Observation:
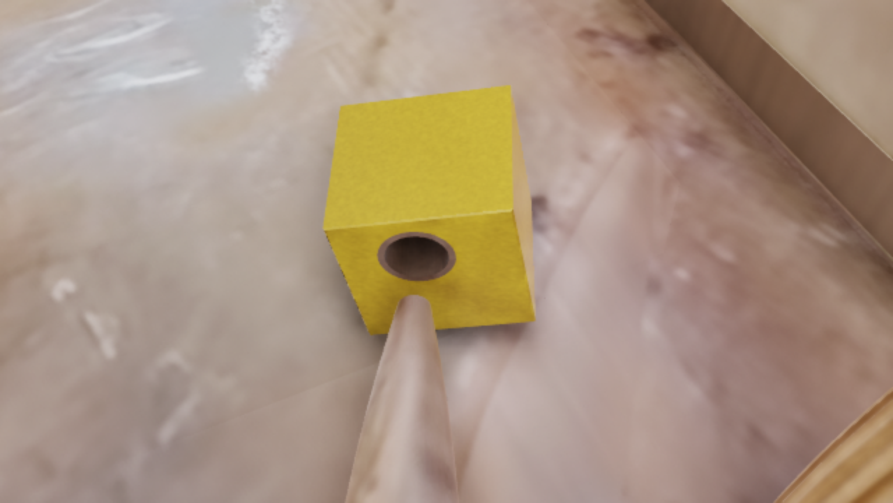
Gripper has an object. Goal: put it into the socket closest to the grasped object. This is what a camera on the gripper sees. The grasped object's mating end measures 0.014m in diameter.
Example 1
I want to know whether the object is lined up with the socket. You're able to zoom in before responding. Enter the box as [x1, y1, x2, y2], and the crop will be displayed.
[250, 200, 550, 500]
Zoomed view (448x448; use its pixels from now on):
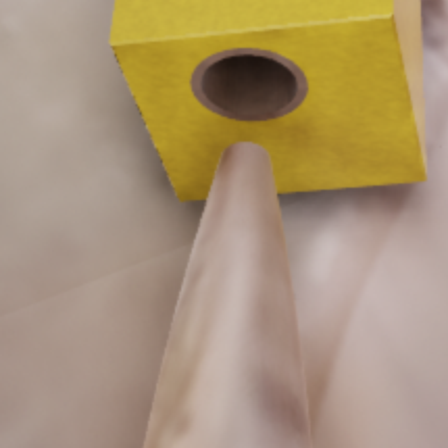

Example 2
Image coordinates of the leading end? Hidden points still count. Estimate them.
[246, 151]

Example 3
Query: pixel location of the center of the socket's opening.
[249, 85]

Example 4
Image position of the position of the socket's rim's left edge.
[200, 82]

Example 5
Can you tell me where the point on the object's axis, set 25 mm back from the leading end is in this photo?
[239, 266]

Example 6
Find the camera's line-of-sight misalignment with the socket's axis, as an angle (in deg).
51.6

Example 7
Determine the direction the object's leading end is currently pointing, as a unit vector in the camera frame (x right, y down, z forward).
[0.02, -0.68, 0.74]

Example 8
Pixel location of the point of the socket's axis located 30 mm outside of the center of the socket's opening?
[239, 239]

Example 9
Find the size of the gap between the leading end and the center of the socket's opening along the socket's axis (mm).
6.4

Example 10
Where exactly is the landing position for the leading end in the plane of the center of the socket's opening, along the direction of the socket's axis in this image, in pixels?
[247, 121]

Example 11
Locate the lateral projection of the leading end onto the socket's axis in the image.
[247, 116]

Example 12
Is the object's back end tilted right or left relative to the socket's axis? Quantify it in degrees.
0.0°

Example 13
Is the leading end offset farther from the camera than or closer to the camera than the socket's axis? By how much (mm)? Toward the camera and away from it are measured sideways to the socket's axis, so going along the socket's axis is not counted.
9.7 mm farther

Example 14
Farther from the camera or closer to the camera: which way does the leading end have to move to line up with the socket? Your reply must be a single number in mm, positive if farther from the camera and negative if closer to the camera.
-9.7

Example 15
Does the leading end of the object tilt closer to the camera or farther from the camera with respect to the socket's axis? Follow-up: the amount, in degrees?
8.5° farther

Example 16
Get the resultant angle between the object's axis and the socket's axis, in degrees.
8.5
